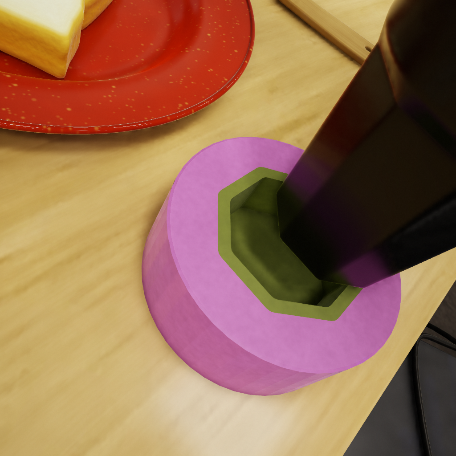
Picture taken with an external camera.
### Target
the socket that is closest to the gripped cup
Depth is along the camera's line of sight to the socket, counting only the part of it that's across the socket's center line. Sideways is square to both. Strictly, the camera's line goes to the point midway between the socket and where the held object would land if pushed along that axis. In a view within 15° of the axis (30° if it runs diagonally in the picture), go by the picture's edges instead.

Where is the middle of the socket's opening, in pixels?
(294, 237)
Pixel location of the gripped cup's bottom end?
(331, 227)
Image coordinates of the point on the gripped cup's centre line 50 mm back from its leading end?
(423, 149)
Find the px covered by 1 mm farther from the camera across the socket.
1.8
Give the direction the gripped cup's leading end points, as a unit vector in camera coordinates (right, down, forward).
[-0.38, 0.49, 0.79]
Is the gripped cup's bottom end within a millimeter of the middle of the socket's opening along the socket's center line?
no
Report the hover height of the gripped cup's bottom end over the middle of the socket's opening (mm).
4.6 mm
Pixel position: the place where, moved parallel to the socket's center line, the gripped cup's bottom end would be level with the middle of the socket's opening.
(325, 233)
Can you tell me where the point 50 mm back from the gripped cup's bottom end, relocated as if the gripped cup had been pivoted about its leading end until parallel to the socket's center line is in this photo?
(423, 148)
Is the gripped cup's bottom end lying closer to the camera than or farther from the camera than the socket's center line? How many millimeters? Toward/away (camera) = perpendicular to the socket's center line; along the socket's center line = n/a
farther, 14.4 mm
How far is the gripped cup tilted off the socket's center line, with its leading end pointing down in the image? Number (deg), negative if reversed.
0
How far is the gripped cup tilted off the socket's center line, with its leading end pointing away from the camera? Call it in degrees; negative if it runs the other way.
1
